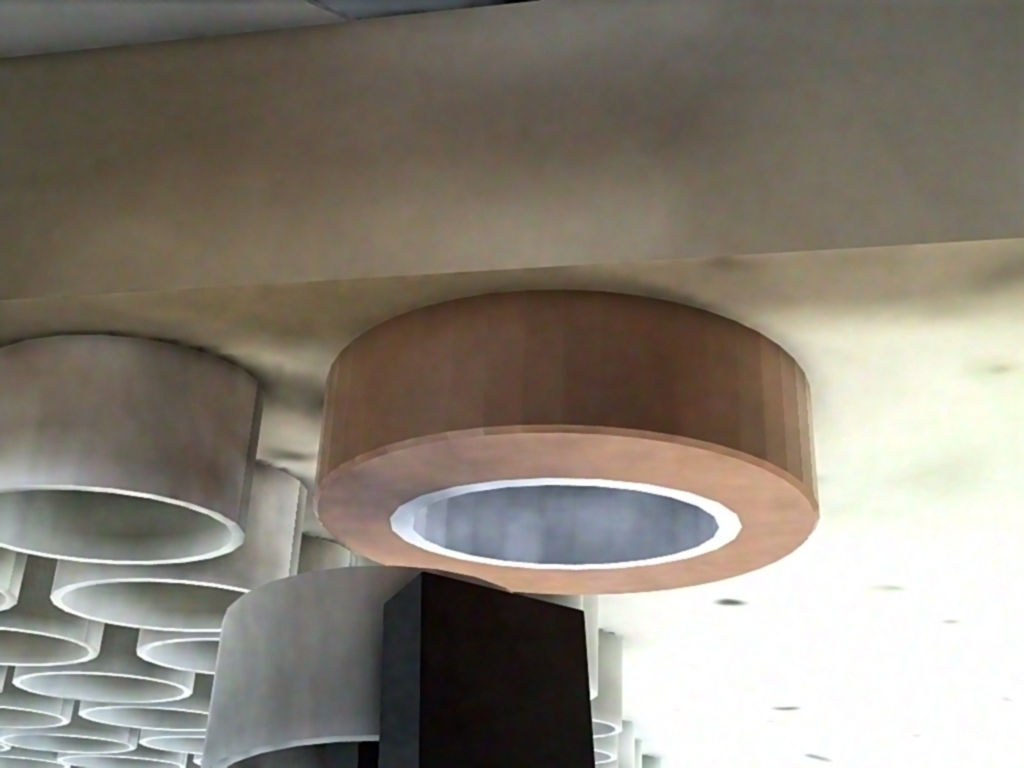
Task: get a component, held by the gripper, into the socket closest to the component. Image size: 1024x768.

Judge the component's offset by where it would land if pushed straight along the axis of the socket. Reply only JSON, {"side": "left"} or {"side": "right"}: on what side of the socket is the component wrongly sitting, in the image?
{"side": "left"}
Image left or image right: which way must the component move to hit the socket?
Image right
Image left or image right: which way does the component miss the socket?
Image left
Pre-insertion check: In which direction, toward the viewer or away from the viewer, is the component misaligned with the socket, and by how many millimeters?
Toward the viewer, 1 mm
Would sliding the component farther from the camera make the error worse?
No
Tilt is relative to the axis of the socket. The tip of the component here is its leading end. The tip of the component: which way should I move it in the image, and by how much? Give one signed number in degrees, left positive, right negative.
-2°
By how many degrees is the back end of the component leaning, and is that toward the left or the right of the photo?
2°, toward the right.
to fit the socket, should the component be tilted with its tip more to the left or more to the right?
right
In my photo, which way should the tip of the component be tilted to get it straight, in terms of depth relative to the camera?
Toward the camera
